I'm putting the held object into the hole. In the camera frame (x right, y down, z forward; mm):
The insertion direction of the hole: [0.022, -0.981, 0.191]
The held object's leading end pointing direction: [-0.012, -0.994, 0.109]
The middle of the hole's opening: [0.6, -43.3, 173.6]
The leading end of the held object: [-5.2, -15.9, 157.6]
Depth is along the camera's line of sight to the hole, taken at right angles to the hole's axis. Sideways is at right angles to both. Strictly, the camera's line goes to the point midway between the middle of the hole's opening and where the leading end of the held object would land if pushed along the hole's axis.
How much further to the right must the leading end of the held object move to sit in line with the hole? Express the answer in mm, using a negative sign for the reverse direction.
5
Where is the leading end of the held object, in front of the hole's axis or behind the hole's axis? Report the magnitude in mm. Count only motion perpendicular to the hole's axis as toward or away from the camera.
in front, 10 mm
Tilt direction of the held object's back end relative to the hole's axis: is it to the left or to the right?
right
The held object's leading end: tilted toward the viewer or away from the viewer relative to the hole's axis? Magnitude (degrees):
toward, 5 deg
